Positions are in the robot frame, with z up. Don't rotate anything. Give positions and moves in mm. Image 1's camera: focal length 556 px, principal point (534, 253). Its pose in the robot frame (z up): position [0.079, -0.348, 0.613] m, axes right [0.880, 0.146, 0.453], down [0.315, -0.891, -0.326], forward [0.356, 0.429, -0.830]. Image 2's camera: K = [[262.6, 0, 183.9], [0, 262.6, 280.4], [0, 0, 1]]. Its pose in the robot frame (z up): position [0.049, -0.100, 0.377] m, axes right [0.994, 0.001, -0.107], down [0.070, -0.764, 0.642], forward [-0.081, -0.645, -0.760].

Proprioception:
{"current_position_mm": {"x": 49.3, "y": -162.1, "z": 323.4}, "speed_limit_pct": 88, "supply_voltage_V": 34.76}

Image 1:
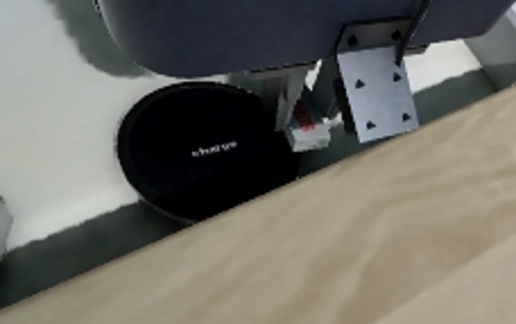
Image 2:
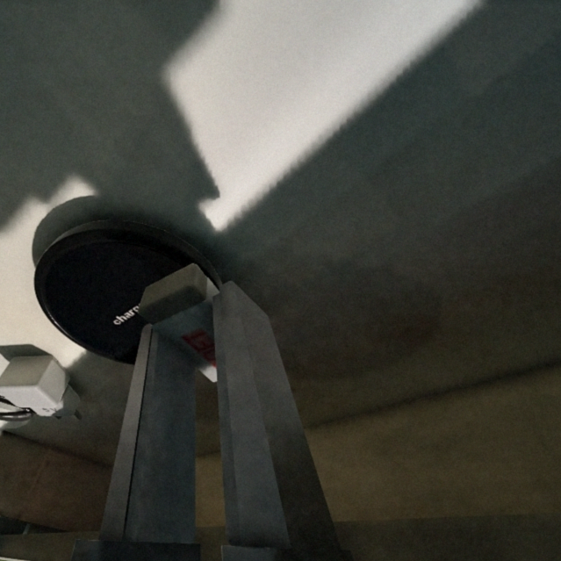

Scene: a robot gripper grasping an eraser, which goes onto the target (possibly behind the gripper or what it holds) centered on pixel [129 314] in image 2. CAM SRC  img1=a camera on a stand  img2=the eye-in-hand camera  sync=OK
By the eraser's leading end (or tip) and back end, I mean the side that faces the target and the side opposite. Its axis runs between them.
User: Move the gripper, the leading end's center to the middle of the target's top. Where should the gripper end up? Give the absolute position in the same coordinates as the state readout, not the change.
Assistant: {"x": 15.0, "y": -186.9, "z": 303.7}
